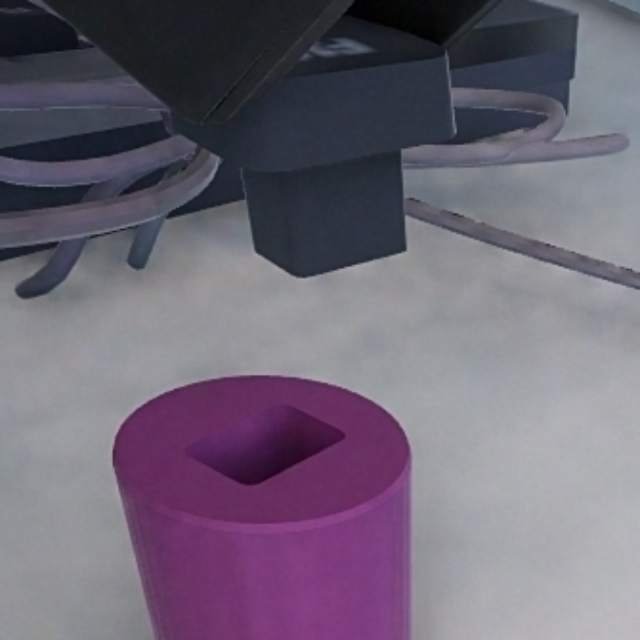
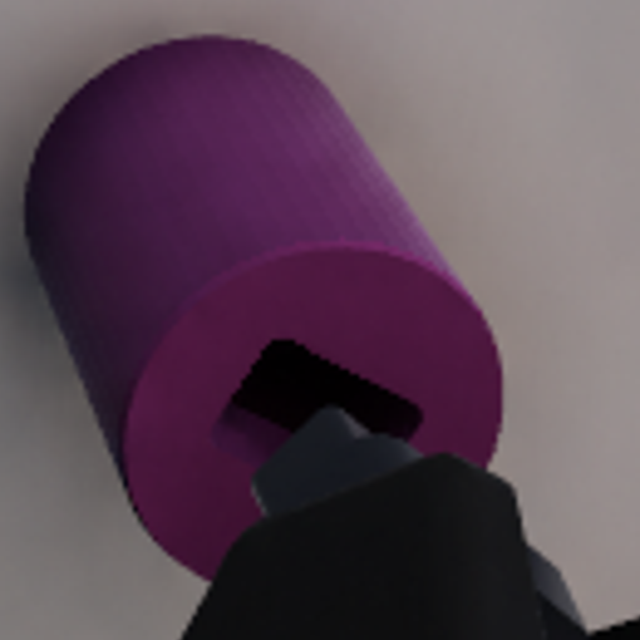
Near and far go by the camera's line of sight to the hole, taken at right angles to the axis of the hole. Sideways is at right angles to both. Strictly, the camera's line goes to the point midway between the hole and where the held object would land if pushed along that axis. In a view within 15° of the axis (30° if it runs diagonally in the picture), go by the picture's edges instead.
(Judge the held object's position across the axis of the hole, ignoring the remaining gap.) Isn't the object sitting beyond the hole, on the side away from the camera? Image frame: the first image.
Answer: Yes

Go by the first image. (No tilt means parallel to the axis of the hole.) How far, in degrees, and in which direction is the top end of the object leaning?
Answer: 3° to the left

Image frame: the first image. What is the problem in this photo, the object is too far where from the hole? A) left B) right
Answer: B

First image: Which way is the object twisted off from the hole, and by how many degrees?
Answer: Clockwise, 12°
